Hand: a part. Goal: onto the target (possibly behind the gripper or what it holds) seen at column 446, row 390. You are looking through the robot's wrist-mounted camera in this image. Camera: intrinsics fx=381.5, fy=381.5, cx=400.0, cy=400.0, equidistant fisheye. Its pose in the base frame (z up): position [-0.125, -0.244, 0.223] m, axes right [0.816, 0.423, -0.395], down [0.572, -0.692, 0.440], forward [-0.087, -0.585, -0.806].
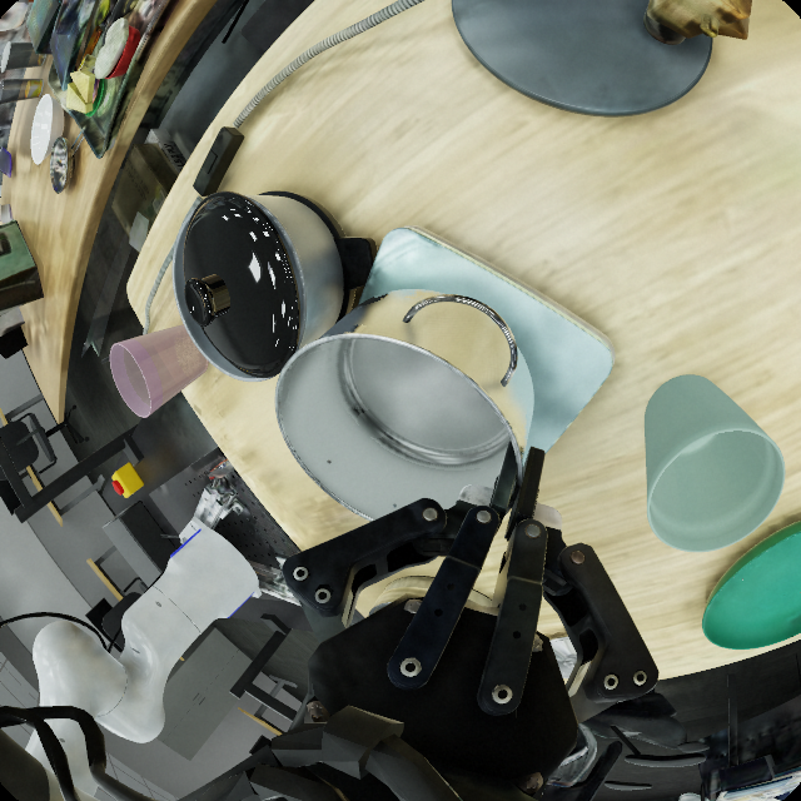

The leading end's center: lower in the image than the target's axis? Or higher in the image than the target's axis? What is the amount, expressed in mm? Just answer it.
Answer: 13.3 mm higher
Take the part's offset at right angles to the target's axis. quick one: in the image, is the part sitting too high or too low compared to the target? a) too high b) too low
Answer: a
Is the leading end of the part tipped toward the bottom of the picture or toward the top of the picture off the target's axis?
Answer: Up
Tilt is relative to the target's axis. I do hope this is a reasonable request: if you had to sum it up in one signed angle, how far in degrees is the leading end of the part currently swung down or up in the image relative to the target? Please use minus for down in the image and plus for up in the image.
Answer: +10°
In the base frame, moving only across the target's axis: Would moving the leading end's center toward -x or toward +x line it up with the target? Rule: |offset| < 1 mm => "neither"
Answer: +x
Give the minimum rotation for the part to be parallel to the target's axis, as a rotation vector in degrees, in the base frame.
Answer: [-9, -5, 0]
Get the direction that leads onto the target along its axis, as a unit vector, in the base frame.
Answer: [0.00, 0.00, -1.00]
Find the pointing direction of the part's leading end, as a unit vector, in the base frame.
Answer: [-0.08, 0.15, -0.98]
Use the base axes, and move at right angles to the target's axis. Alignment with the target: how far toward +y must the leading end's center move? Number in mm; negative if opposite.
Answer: -10.1
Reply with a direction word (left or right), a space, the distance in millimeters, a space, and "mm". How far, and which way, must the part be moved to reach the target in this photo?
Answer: right 3.7 mm
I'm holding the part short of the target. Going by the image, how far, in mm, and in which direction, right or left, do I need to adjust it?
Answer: 3.7 mm, right
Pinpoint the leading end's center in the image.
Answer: [430, 383]
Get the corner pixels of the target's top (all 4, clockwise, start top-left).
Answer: [390, 219], [624, 357], [485, 521], [318, 414]
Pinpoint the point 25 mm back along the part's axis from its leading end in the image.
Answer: [413, 411]
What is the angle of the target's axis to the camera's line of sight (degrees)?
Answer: 31
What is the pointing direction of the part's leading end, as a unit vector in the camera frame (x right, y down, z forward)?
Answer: [0.39, -0.59, 0.71]
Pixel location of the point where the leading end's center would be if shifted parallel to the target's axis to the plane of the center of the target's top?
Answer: [442, 369]
